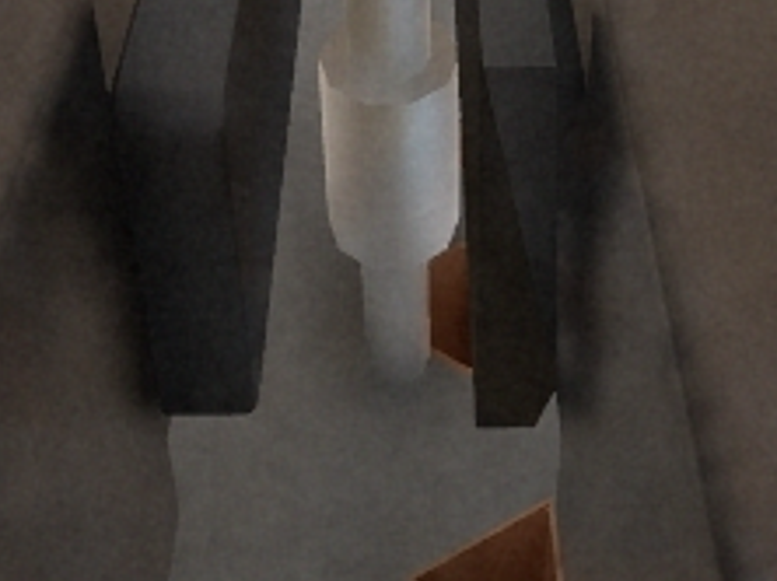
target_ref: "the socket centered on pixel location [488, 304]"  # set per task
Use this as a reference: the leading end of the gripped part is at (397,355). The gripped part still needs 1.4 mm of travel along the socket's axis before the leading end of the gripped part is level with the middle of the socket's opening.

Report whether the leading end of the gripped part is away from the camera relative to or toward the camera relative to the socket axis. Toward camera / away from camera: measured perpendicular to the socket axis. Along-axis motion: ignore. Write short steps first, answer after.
Leading end at (397,355), socket at (488,304)
Gap along the axis ≈ 1.4 mm
Pushed straight in, it lands at (397,368)
Its miss has a component of 66.3 px toward the camera
Scale that way ≈ 10.12 px/mm
Offset = 66.3 / 10.12 = 6.6 mm
Answer: Toward

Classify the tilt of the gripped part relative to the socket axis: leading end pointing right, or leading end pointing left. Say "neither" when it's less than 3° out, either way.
neither

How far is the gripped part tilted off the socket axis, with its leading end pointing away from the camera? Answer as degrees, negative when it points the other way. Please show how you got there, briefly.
If it were straight, the gripped part would be seen about 42° from end-on
It's seen about 36° from end-on
Its back end leans 42 - 36 = 6° toward the camera, so its leading end points away from the camera
Answer: 6

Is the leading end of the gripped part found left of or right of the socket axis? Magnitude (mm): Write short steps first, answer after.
Leading end at (397,355), socket at (488,304)
Gap along the axis ≈ 1.4 mm
Pushed straight in, it lands at (397,368)
Its miss has a component of 90.4 px left
Scale that way ≈ 12.68 px/mm
Offset = 90.4 / 12.68 = 7.1 mm
Answer: Left, 7.1 mm
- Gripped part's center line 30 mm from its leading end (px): (390,57)
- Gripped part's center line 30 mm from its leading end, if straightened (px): (394,26)
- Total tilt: 6°
